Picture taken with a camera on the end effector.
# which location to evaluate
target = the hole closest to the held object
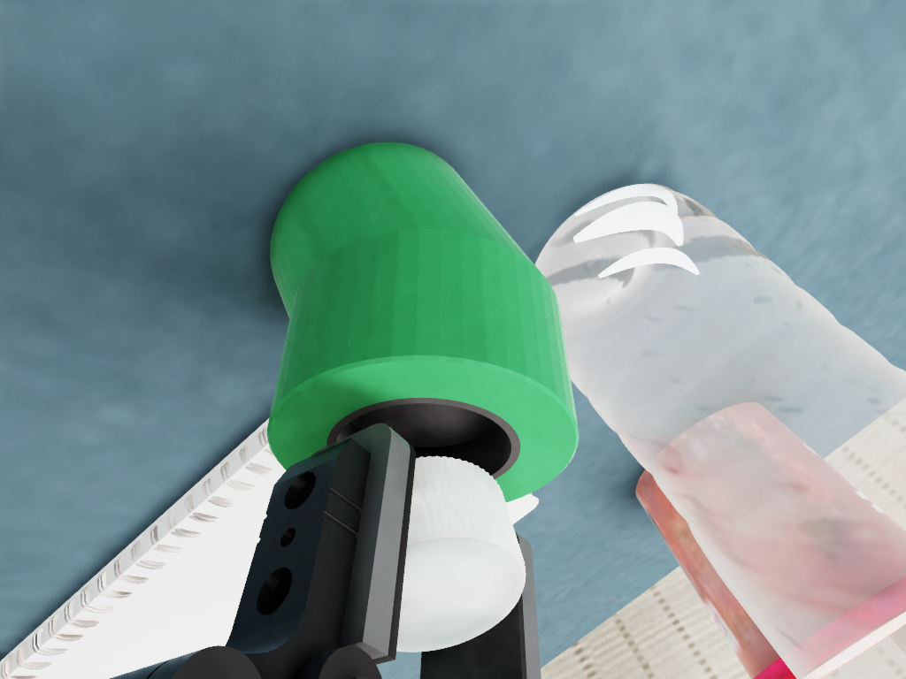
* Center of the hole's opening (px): (424, 451)
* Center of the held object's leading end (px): (420, 518)
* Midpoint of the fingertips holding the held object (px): (421, 527)
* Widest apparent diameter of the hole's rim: 176 px
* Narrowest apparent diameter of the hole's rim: 87 px
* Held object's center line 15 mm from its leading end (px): (433, 586)
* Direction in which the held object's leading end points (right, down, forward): [-0.19, -0.55, 0.81]
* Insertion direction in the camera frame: [-0.01, -0.78, 0.63]
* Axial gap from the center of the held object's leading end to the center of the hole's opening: 12.5 mm
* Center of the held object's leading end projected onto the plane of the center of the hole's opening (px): (422, 459)
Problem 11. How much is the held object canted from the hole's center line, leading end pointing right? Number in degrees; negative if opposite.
-10
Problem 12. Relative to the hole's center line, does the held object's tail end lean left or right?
Right
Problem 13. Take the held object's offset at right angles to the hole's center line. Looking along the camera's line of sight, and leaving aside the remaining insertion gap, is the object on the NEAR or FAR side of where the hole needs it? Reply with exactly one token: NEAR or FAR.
FAR
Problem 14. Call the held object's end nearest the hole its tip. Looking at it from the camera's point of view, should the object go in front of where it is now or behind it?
front
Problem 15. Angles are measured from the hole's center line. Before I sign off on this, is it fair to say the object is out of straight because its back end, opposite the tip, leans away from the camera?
No
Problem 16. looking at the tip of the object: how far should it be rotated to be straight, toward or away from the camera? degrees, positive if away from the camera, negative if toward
-17°
